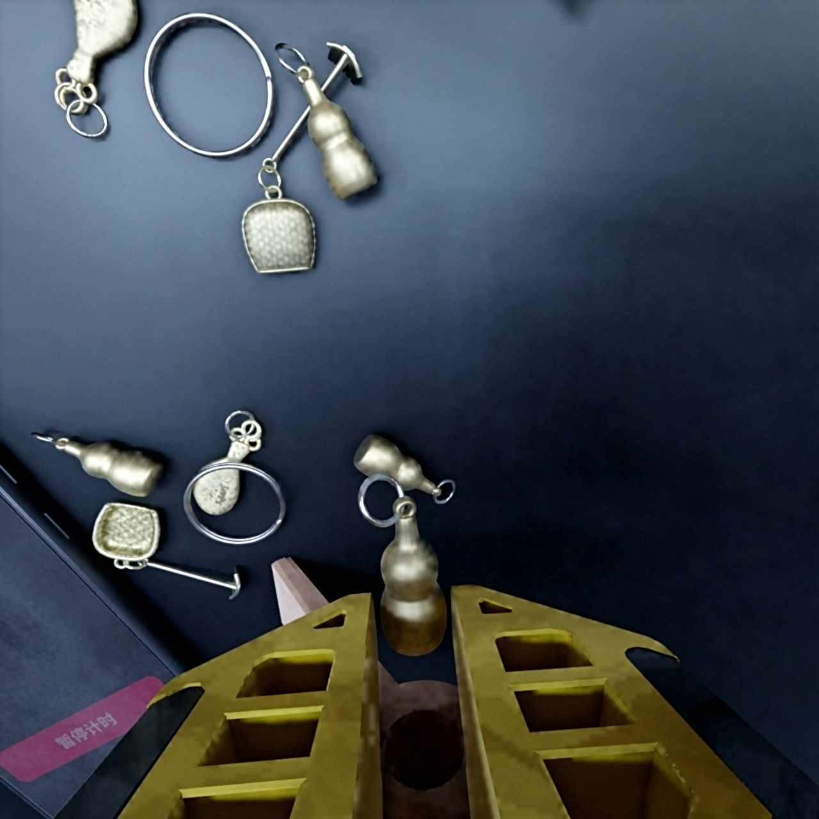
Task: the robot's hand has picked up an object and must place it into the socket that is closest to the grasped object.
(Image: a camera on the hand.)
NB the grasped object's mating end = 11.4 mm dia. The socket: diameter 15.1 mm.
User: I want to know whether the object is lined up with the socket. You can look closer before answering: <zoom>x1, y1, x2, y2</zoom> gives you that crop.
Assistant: <zoom>160, 359, 620, 819</zoom>
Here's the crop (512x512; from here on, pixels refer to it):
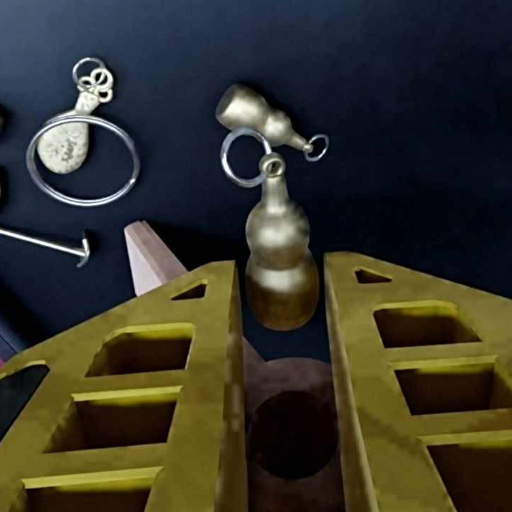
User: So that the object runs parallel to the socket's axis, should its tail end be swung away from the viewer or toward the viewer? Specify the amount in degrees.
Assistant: 1 degree toward
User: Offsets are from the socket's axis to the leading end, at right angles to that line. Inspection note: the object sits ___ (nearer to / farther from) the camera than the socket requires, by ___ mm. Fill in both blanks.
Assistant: Farther from, 2.6 mm
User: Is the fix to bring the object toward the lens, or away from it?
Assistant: Toward the lens, 2.6 mm.
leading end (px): (284, 308)
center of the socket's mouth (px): (293, 431)
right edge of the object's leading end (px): (317, 305)
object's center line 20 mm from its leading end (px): (275, 198)
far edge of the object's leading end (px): (282, 285)
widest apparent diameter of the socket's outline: 91 px
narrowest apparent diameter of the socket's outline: 88 px
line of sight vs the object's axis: 48 degrees
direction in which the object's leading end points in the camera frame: [0.07, 0.95, 0.30]
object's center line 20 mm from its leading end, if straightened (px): (276, 199)
